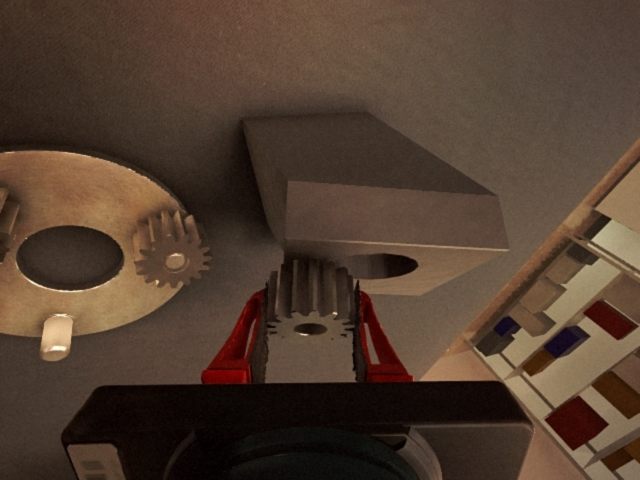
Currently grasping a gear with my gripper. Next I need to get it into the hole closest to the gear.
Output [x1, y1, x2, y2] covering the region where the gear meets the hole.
[140, 70, 470, 400]
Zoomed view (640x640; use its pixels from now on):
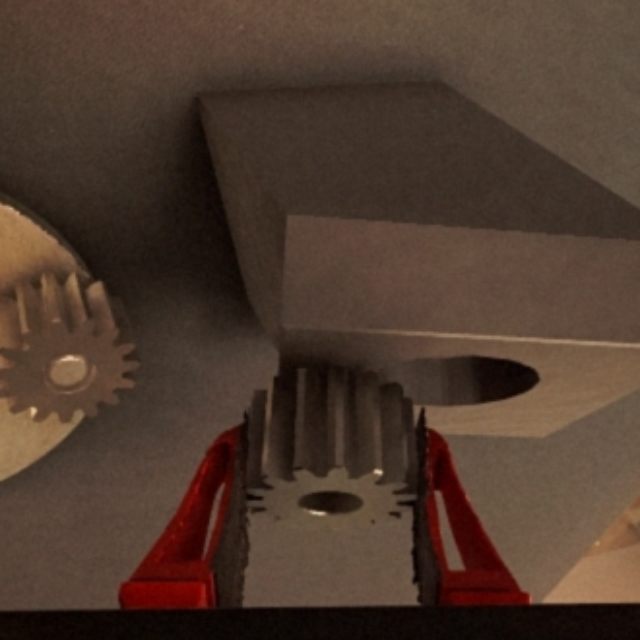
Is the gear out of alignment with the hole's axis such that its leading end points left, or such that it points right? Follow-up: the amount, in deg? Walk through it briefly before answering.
Leading end at x=331, y=408
20 mm back along its center line: x=330, y=481
If it were straight, that would be at x=329, y=486
The difference has a component of 2.9 px right
At about 4.07 px/mm, that's 2.9 / 4.07 = 0.7 mm
Its tail end leans asin(0.7 / 20) = 2° that way, so its leading end points left
So: 2° left
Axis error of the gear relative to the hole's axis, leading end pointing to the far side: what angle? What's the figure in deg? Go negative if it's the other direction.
14
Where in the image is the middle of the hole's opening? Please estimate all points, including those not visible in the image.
x=449, y=384
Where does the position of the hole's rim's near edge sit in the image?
x=458, y=355
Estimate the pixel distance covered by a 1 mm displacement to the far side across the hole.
1.1
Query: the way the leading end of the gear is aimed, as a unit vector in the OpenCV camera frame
[-0.01, -0.81, 0.58]
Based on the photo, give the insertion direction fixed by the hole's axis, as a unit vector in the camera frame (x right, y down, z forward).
[0.01, -0.93, 0.37]
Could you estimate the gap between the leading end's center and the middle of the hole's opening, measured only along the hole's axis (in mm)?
7.0
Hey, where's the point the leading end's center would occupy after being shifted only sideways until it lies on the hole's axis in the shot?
x=451, y=409
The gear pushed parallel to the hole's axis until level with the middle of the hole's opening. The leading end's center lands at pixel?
x=331, y=382
